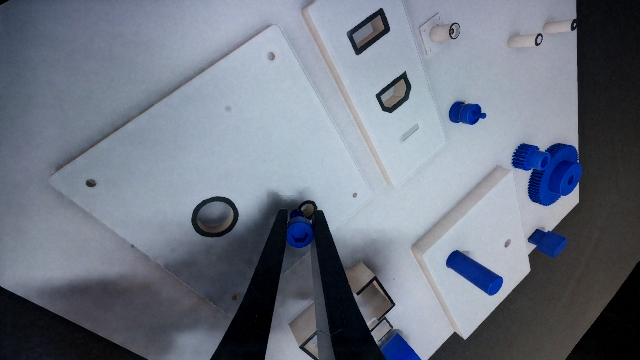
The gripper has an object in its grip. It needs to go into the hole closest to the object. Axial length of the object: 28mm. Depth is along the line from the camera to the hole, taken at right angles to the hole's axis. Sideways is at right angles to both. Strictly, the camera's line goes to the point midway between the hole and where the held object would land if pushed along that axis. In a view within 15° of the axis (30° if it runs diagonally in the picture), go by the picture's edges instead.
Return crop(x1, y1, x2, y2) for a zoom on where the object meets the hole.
crop(240, 170, 340, 270)
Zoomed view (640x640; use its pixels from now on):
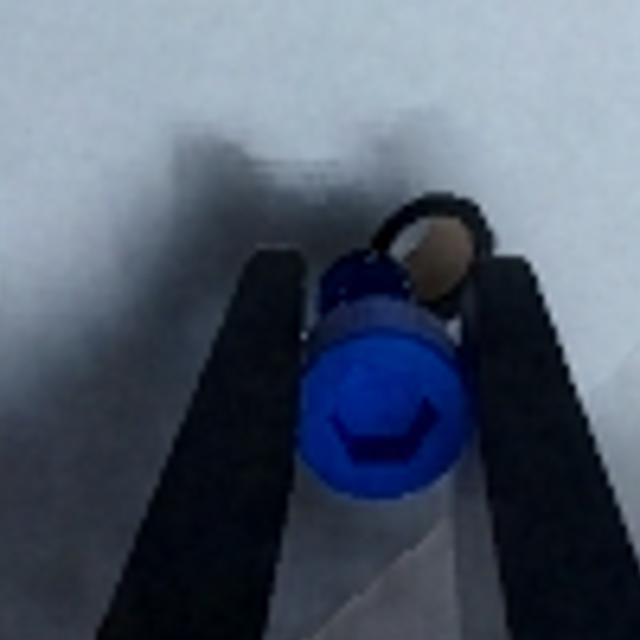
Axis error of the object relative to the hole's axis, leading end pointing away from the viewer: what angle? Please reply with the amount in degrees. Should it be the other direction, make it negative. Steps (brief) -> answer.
Leading end at (364, 294)
20 mm back along its center line: (373, 374)
If it were straight, that would be at (461, 403)
The difference has a component of 70.1 px toward the viewer
At about 10.52 px/mm, that's 70.1 / 10.52 = 6.7 mm
Its rear end leans asin(6.7 / 20) = 20° that way, so its leading end points away from the viewer
Answer: 20
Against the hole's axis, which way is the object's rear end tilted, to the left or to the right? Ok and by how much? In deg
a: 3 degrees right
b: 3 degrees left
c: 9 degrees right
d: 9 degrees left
d
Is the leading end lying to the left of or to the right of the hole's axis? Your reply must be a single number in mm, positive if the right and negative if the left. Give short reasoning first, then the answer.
Leading end at (364, 294), hole at (431, 261)
Gap along the axis ≈ 2.6 mm
Pushed straight in, it lands at (353, 281)
Its miss has a component of 70.3 px to the left
Scale that way ≈ 11.47 px/mm
Offset = 70.3 / 11.47 = 6.1 mm
Answer: -6.1
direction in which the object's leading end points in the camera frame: [-0.11, -0.18, 0.98]
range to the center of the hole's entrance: 16.3 cm
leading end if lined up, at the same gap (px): (443, 273)
